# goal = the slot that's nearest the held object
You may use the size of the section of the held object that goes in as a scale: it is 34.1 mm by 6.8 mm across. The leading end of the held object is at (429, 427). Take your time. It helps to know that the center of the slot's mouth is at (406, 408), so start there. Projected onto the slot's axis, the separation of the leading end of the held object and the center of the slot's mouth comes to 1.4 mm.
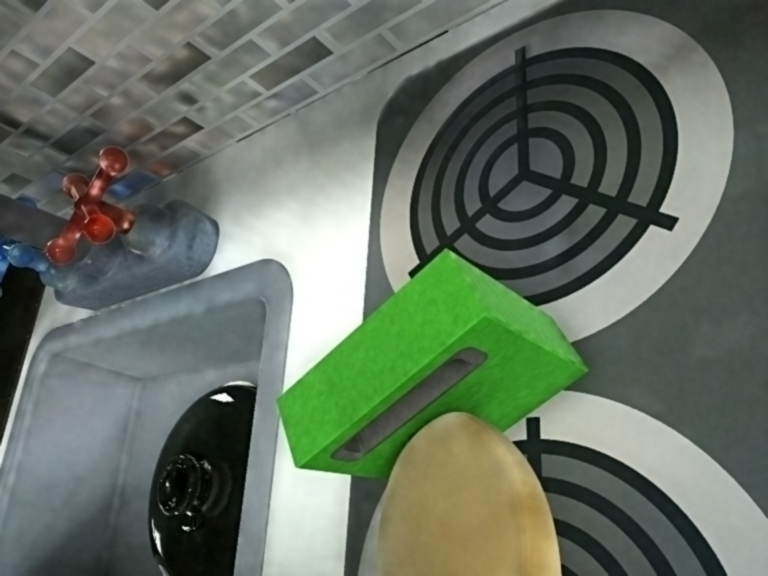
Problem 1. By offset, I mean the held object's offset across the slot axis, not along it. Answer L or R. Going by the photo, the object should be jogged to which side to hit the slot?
L
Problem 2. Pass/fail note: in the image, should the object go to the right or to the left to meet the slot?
To the left
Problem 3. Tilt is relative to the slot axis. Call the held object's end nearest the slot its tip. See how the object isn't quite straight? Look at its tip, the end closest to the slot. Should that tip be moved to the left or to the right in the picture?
Left
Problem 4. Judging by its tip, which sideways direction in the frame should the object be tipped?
Left
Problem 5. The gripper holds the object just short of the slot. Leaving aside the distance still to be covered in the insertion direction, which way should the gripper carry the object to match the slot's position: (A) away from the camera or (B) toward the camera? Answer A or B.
B
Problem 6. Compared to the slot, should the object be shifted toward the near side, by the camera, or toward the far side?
Toward the near side, 11.4 mm.
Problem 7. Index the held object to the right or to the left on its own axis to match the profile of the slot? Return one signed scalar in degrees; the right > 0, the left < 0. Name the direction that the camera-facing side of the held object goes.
7
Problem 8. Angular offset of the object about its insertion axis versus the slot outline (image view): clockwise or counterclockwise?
counterclockwise
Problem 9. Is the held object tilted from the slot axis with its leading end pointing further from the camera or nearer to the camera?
further
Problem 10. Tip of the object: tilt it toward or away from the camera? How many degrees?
Toward, 10°
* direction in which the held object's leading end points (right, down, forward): [-0.15, -0.66, 0.74]
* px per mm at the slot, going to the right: 4.4
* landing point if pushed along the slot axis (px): (427, 422)
